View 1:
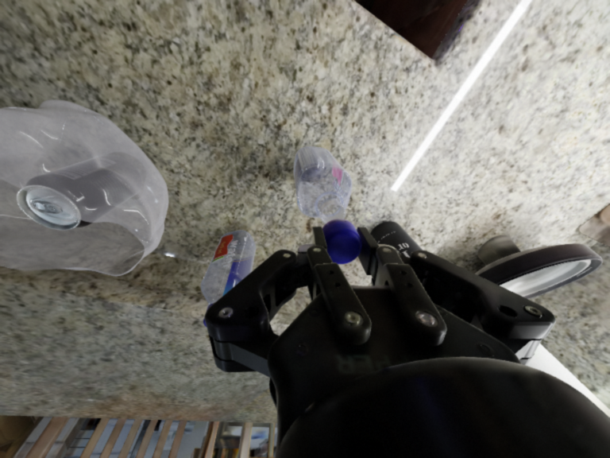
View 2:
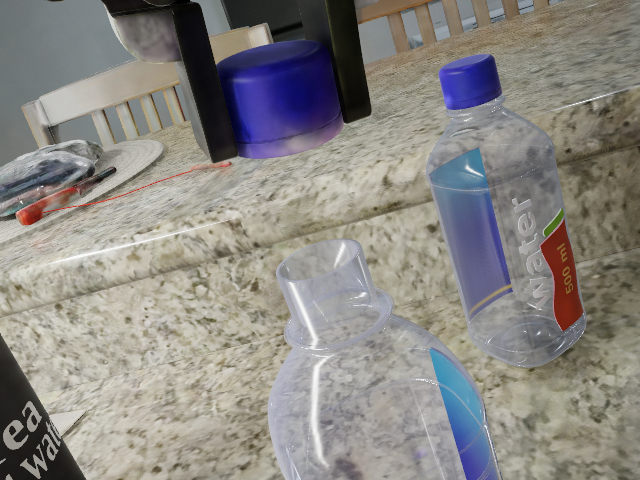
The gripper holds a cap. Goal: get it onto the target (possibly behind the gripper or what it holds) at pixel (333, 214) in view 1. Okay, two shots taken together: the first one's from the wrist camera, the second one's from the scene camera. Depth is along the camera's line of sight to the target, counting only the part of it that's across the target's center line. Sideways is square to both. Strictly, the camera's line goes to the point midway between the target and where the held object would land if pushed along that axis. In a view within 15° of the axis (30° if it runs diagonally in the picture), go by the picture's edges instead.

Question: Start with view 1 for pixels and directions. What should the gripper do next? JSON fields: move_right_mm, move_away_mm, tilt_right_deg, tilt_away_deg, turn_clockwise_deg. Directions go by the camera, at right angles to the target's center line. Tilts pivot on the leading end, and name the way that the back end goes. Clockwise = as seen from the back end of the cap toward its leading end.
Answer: {"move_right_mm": 3.3, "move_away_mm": 0.4, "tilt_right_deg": 1, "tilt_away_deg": 9, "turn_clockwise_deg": 0}
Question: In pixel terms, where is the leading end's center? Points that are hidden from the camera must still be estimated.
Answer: [337, 235]
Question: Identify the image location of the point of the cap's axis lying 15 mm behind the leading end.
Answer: [341, 244]
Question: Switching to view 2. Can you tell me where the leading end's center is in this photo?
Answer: [286, 135]
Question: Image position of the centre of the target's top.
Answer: [318, 259]
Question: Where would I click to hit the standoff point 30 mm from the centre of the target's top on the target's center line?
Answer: [283, 160]
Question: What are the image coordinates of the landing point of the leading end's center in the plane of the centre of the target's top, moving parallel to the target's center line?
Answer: [327, 253]
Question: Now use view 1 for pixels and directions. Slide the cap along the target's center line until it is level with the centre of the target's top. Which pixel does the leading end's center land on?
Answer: [329, 215]
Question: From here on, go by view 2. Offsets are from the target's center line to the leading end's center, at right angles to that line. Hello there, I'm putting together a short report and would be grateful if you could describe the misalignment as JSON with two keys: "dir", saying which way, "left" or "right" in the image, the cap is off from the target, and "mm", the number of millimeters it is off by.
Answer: {"dir": "right", "mm": 2.9}
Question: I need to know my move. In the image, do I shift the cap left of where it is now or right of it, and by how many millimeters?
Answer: Left of it, 2.9 mm
